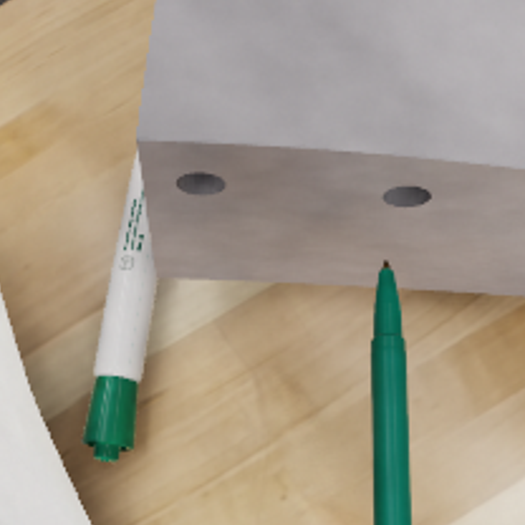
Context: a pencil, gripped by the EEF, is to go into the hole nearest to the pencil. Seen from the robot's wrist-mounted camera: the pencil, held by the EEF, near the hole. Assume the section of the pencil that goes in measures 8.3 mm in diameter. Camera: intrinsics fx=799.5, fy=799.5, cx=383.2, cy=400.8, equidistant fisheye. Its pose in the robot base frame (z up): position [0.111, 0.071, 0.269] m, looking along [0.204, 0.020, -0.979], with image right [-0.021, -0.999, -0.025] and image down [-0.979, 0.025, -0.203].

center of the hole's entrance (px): (406, 196)
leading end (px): (386, 260)
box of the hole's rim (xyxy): [382, 185, 431, 207]
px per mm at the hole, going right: 4.0
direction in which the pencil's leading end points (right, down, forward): [-0.02, -0.95, 0.32]
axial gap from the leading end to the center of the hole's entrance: 17 mm
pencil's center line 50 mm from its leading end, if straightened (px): (390, 465)
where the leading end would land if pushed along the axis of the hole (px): (384, 196)

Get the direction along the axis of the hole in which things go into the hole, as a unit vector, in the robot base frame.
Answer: [1.00, 0.00, 0.00]

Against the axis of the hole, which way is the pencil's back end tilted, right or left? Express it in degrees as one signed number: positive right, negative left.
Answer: 0.3

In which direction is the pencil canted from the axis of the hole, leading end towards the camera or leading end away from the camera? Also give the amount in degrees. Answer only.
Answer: away, 6.9 degrees

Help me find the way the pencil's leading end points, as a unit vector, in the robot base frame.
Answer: [0.99, 0.00, -0.12]

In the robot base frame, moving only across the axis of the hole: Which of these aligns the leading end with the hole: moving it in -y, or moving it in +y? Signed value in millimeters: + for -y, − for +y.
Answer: 6
